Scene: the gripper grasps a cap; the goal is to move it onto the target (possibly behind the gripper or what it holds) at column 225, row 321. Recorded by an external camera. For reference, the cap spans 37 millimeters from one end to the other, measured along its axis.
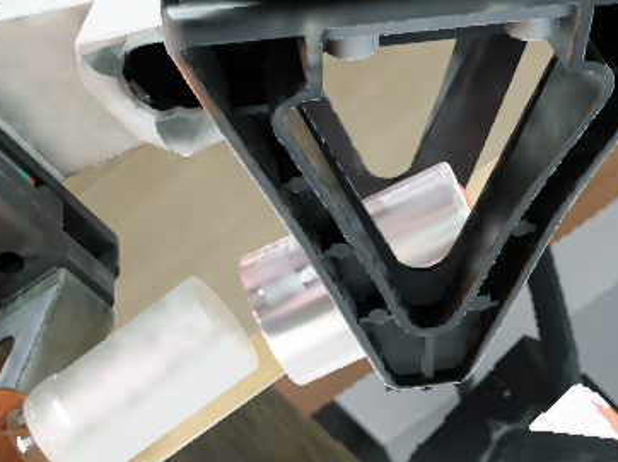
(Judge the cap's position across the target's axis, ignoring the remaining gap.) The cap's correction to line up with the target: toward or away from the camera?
Toward

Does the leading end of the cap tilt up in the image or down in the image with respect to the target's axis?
Up

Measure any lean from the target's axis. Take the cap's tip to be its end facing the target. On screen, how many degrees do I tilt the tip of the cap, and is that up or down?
11°, down
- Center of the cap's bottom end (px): (272, 321)
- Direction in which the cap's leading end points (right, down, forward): [-0.90, 0.42, 0.13]
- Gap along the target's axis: 5.6 mm
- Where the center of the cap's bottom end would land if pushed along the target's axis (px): (244, 341)
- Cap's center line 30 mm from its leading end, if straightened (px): (423, 212)
